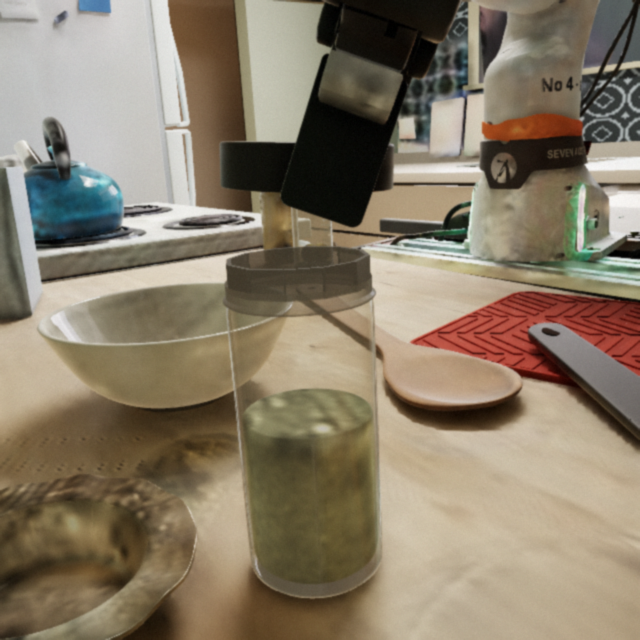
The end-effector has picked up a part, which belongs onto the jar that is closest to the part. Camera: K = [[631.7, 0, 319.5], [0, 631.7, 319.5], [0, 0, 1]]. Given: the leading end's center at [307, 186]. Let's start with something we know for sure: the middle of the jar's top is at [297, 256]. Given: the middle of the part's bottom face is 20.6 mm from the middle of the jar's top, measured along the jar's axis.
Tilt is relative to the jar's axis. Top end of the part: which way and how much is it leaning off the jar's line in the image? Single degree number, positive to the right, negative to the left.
4°
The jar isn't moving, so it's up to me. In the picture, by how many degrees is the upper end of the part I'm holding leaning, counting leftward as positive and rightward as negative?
-4°
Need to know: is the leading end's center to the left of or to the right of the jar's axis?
Right
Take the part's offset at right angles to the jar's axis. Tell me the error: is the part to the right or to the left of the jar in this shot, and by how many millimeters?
To the right, 4 millimeters
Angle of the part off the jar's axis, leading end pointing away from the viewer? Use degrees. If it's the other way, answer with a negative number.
0
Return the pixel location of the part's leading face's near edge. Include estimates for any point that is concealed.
[308, 193]
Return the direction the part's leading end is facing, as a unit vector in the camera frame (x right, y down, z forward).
[-0.01, 0.96, 0.27]
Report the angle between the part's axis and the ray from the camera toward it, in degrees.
86
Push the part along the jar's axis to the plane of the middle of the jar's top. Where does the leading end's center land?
[311, 255]
